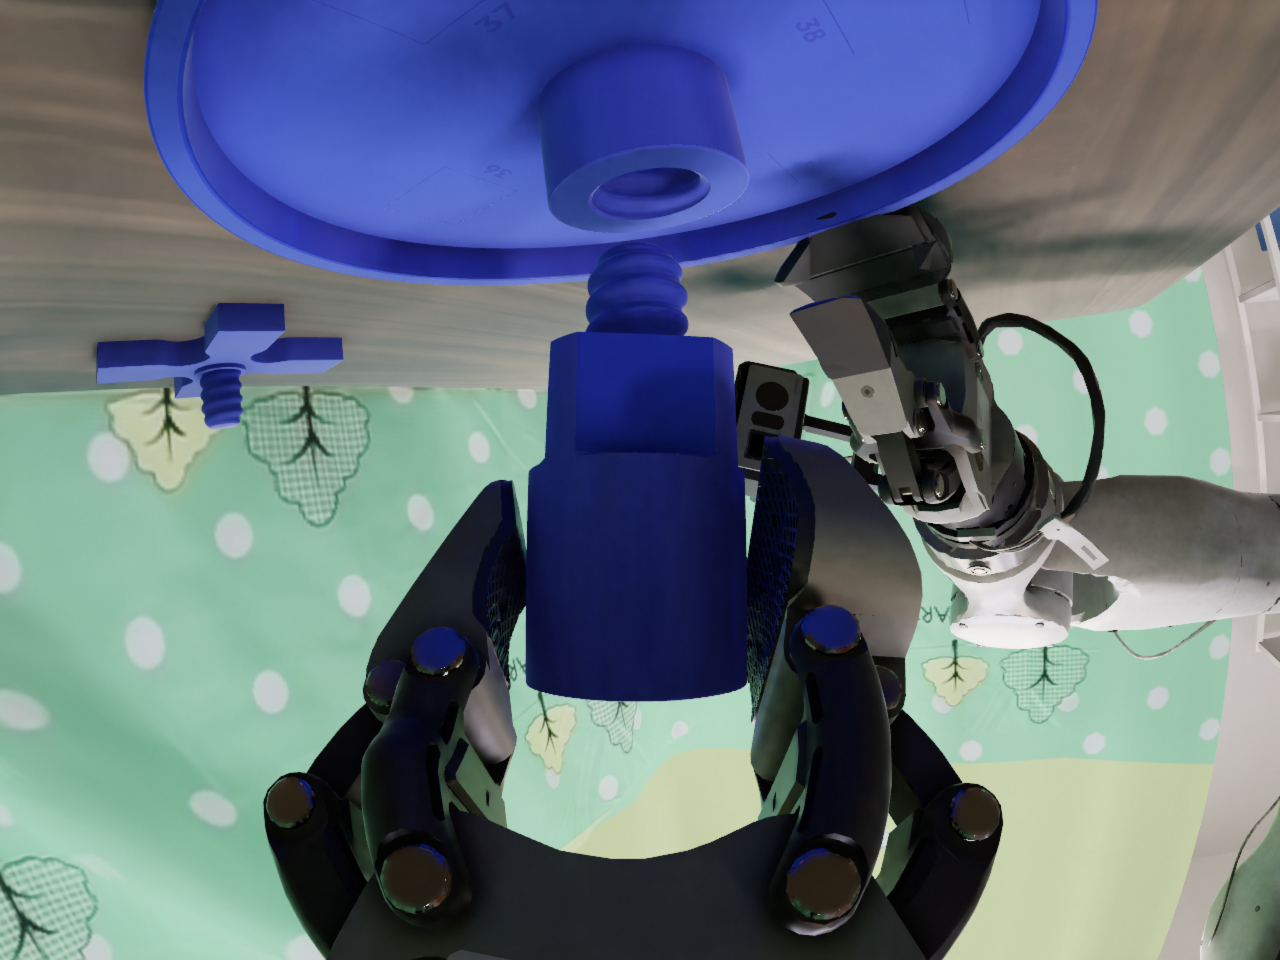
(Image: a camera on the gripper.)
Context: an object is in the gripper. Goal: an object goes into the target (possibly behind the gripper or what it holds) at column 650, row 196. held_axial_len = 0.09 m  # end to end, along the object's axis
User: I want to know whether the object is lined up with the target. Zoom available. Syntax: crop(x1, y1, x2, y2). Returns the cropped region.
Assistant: crop(310, 160, 930, 780)
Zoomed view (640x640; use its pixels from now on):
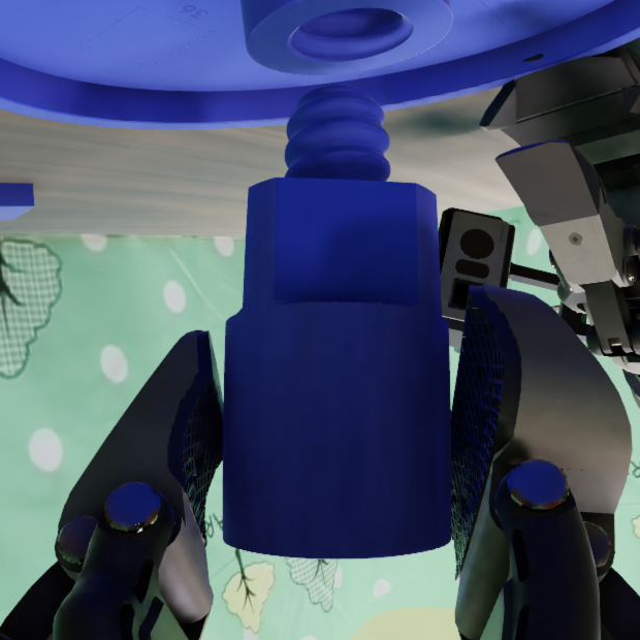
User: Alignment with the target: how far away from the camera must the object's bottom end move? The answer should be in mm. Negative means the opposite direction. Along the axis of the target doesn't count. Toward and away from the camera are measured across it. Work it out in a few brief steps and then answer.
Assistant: Leading end at [337, 103], target at [351, 37]
Gap along the axis ≈ 11.4 mm
Pushed straight in, it lands at [329, 56]
Its miss has a component of 15.9 px away from the camera
Scale that way ≈ 1.81 px/mm
Offset = 15.9 / 1.81 = 8.8 mm
=> -8.8
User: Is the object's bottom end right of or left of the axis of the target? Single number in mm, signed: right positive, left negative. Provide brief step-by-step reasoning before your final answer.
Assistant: Leading end at [337, 103], target at [351, 37]
Gap along the axis ≈ 11.4 mm
Pushed straight in, it lands at [329, 56]
Its miss has a component of 24.6 px left
Scale that way ≈ 4.66 px/mm
Offset = 24.6 / 4.66 = 5.3 mm
=> -5.3
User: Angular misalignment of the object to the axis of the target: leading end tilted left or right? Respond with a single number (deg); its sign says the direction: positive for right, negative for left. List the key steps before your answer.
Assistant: Leading end at [337, 103]
50 mm back along its center line: [336, 330]
If it were straight, that would be at [370, 331]
The difference has a component of 31.4 px left
At about 4.95 px/mm, that's 31.4 / 4.95 = 6.3 mm
Its back end leans asin(6.3 / 50) = 7° that way, so its leading end points right
=> 7
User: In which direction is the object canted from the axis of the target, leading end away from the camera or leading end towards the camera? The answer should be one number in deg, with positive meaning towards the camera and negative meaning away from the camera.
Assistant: -12
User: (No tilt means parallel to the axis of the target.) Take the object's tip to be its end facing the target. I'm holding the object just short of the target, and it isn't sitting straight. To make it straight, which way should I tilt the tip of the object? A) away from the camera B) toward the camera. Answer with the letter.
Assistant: B
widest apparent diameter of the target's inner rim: 124 px
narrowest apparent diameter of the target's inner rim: 50 px
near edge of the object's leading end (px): [334, 82]
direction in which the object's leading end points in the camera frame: [0.00, -0.98, 0.18]
